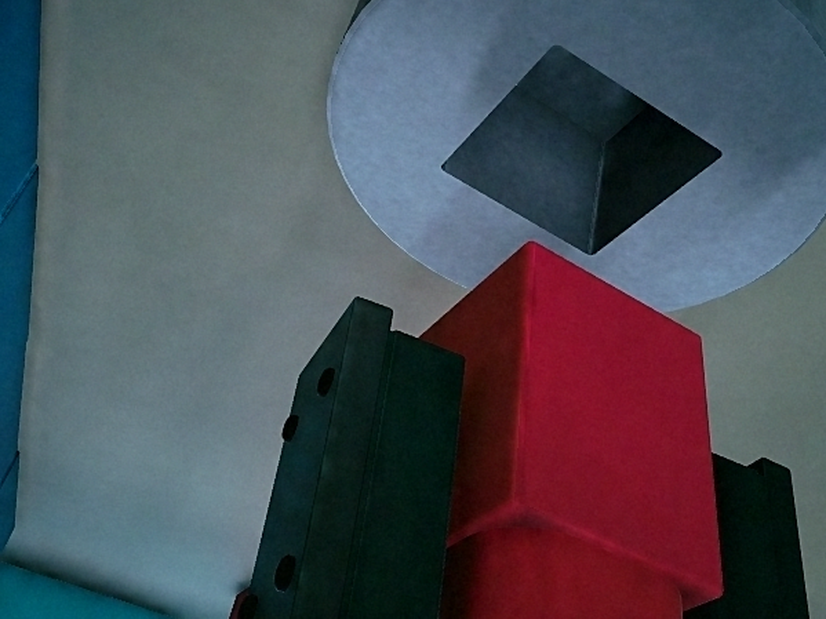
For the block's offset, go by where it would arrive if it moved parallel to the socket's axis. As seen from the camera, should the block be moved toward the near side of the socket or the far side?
near
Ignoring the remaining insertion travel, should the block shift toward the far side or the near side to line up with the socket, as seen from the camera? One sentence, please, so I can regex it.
It should shift toward the near side.
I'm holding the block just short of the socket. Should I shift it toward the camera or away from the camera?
I should shift it toward the camera.
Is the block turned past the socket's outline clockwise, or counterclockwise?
clockwise
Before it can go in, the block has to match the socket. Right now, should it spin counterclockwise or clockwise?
counterclockwise
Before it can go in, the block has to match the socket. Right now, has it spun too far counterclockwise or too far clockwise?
clockwise
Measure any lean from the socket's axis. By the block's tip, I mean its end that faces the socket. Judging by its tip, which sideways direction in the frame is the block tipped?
Left
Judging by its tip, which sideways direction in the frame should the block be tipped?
Right
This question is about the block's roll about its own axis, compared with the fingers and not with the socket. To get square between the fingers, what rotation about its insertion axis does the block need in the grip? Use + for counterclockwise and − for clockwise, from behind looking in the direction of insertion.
7°
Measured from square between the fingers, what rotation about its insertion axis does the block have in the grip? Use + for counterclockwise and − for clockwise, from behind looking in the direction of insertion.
-7°
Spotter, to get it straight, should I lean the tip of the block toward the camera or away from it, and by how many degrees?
Toward the camera, 3°
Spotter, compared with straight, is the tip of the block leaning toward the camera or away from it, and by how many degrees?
Away from the camera, 3°
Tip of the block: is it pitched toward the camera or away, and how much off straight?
Away, 3°
